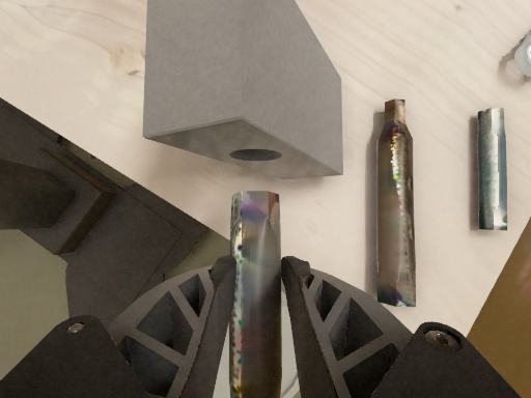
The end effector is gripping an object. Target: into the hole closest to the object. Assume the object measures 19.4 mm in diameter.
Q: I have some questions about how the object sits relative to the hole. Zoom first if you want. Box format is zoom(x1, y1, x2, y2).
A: zoom(90, 70, 380, 360)
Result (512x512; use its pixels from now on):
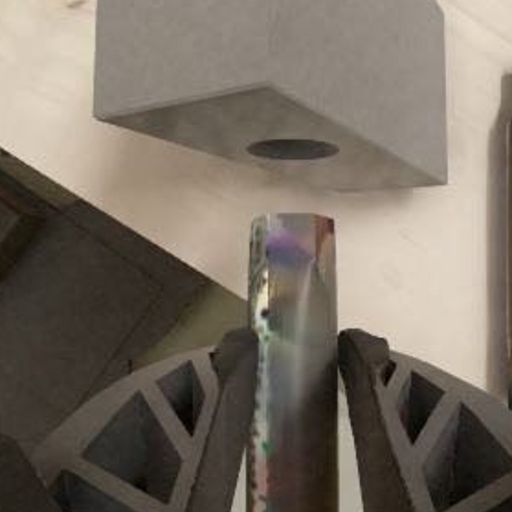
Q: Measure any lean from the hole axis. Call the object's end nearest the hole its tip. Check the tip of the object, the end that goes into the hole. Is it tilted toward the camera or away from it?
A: Away from it
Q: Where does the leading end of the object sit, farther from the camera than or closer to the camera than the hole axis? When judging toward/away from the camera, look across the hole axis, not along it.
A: Closer
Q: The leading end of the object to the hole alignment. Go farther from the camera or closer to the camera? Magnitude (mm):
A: 6 mm farther
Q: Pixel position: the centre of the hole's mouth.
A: (292, 150)
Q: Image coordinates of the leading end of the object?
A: (292, 219)
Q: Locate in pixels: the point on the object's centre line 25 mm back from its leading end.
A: (292, 335)
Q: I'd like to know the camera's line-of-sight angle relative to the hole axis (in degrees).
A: 77
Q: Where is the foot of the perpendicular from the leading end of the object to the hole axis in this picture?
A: (292, 221)
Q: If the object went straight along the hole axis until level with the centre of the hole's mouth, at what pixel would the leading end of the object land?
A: (292, 144)
